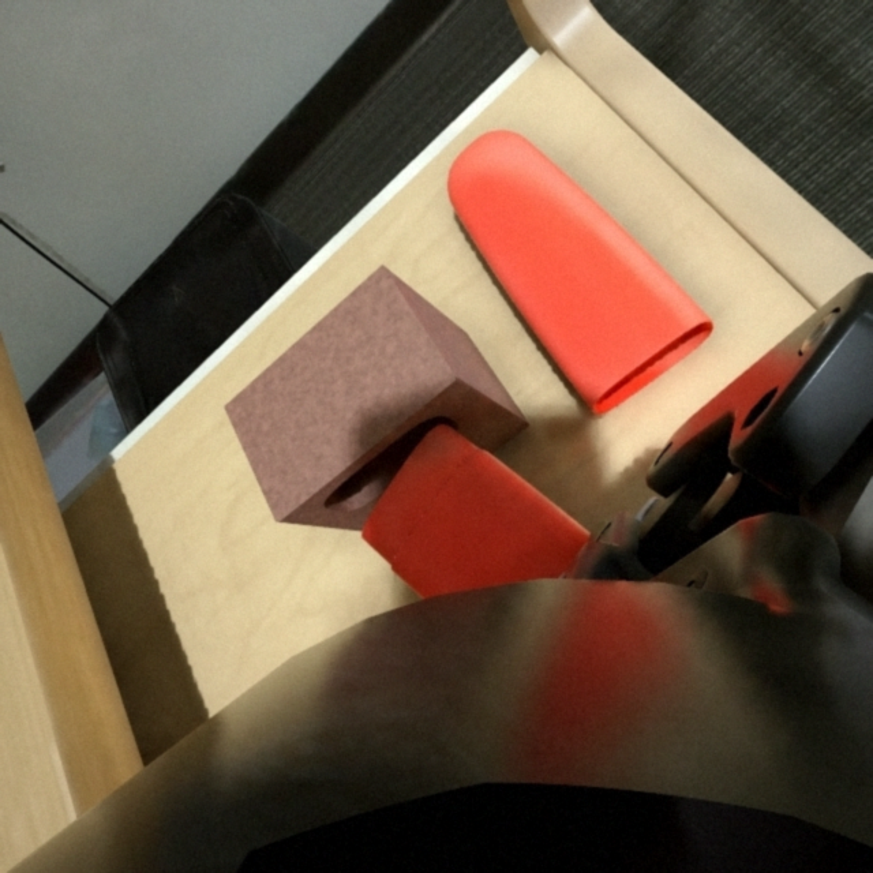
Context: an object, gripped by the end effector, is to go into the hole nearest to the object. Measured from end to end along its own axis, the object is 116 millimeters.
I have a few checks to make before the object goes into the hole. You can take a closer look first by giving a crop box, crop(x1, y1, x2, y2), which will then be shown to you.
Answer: crop(250, 350, 590, 690)
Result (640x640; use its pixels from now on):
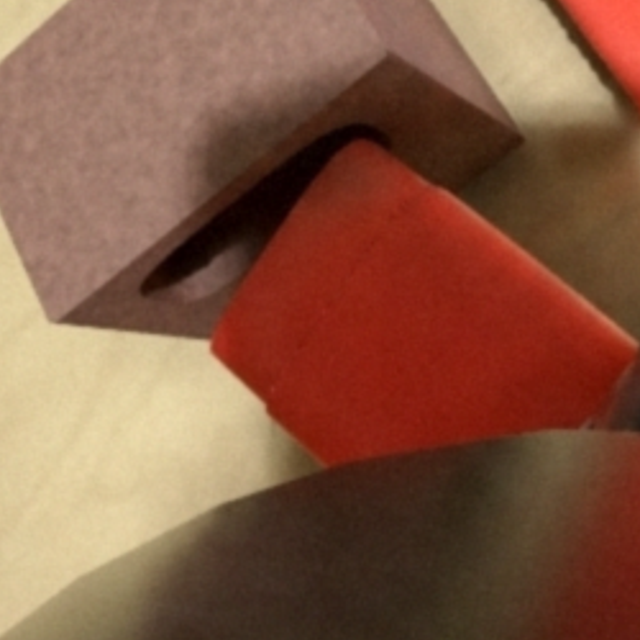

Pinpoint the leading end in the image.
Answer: (294,248)

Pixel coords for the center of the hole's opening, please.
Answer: (266,217)

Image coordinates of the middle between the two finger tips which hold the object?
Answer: (618,515)

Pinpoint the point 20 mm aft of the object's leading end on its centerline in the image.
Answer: (390,329)

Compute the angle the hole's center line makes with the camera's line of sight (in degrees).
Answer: 66

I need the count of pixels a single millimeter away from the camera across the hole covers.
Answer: 2.6

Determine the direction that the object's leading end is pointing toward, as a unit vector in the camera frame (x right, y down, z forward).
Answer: [-0.72, -0.56, 0.41]

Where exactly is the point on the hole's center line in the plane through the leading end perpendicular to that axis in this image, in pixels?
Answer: (286,253)

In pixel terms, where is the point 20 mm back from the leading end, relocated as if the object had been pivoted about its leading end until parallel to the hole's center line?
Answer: (356,358)

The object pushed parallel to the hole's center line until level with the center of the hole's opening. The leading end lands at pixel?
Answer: (274,212)

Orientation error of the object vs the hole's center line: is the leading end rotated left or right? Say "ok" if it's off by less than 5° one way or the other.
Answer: left

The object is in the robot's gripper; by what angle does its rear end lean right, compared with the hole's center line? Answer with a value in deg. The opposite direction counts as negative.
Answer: 18

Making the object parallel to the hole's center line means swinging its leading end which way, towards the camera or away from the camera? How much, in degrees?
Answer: 3° towards

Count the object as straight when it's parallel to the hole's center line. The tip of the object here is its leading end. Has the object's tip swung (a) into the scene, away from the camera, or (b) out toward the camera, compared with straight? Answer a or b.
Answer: a
